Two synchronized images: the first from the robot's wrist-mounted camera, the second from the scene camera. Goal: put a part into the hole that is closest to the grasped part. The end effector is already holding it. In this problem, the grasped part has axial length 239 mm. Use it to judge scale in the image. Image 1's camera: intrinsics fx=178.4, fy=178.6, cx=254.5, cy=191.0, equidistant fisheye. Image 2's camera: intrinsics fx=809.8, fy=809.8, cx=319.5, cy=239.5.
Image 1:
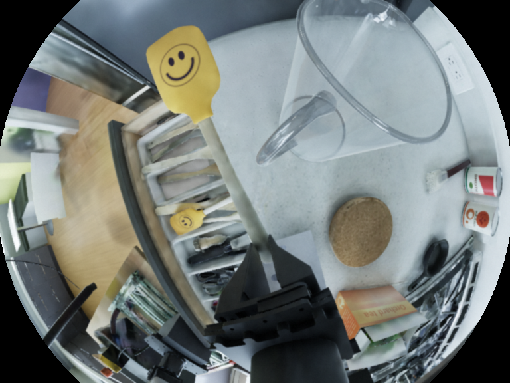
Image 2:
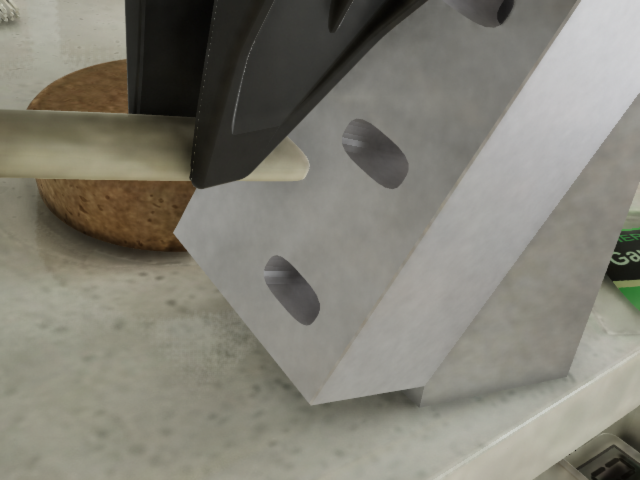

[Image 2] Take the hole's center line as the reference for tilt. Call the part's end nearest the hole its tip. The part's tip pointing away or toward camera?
toward
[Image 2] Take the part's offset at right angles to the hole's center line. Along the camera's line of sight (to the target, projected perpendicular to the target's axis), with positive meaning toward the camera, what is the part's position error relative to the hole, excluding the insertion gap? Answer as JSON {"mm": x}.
{"mm": -0.7}
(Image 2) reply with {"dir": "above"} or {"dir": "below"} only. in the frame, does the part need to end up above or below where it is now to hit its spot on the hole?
{"dir": "above"}
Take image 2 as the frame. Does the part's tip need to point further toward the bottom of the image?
Yes
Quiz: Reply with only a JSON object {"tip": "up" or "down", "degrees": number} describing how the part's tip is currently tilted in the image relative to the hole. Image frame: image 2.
{"tip": "up", "degrees": 6.1}
